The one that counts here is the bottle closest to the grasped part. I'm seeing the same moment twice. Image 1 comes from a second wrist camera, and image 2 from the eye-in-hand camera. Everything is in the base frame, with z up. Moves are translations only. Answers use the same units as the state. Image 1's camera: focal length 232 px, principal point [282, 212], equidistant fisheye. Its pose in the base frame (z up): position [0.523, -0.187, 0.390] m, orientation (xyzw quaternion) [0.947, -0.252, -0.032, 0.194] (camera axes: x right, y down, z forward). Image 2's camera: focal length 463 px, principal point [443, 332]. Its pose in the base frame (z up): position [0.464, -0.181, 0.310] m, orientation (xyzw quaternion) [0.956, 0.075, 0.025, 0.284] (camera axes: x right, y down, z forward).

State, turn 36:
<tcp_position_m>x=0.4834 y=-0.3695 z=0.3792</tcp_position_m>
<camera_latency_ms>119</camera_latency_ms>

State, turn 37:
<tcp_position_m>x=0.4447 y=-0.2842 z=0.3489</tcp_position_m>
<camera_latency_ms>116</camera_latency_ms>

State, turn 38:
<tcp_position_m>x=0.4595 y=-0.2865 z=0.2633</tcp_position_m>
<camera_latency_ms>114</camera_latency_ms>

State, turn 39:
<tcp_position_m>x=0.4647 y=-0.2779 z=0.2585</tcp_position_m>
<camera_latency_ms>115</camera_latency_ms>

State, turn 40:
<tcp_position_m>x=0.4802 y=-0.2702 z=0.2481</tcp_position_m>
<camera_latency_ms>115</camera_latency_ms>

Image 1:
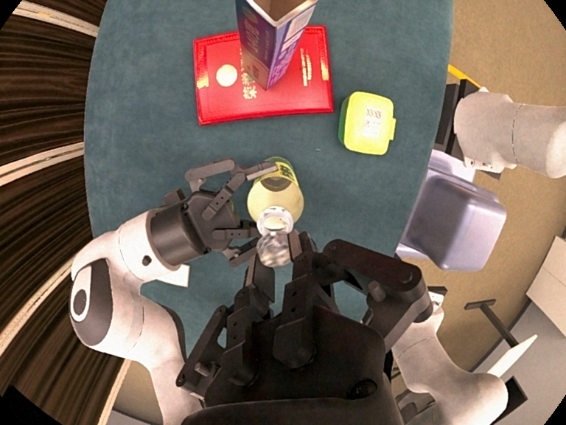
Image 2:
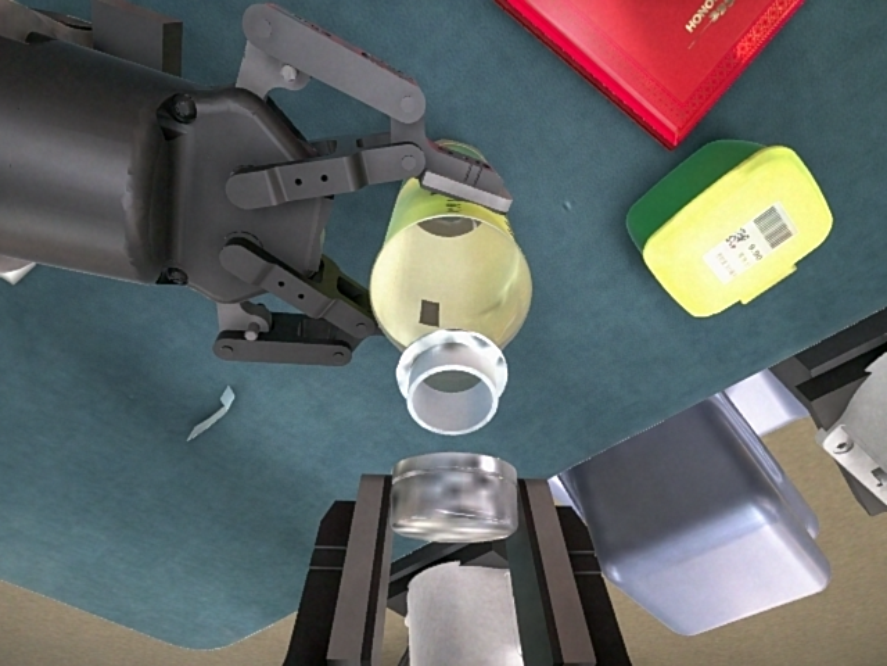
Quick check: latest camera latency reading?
115 ms
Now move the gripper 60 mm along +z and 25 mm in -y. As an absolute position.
x=0.4802 y=-0.2952 z=0.3081
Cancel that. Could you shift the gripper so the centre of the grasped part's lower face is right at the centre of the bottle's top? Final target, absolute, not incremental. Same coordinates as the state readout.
x=0.4805 y=-0.2704 z=0.2241
